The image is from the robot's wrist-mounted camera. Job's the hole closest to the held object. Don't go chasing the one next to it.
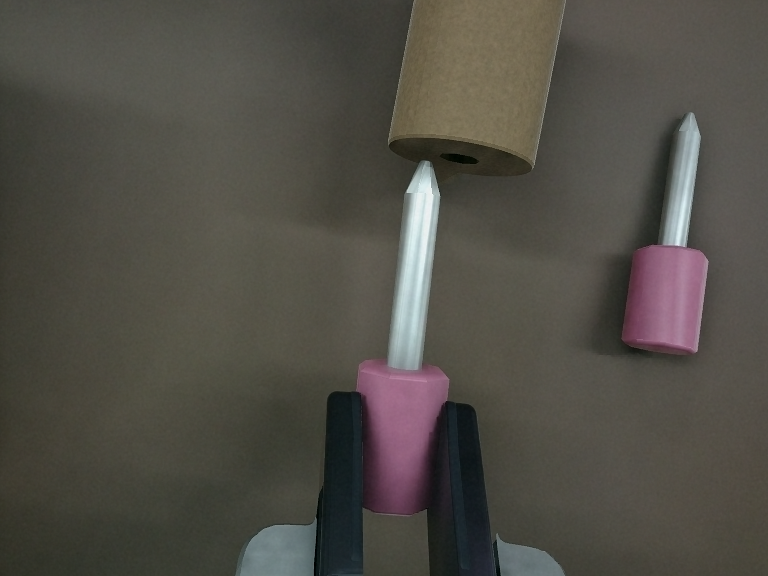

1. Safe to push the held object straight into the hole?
Not yet. Swing the held object's tail end 4° to the left, pivoting on its leading end. Shift the held object 6.6 mm to the right and 2.9 mm further from the camera. Then push it straight in.
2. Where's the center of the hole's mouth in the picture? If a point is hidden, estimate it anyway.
[459, 158]
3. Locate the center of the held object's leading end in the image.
[425, 161]
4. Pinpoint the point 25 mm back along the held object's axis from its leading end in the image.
[412, 283]
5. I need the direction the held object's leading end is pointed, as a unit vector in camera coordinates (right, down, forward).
[0.11, -0.99, -0.04]
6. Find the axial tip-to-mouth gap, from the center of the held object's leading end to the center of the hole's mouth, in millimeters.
2.2
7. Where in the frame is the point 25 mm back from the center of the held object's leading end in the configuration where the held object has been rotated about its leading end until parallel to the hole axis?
[403, 281]
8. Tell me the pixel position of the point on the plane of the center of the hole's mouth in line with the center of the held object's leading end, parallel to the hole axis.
[427, 150]
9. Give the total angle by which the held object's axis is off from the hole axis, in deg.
4
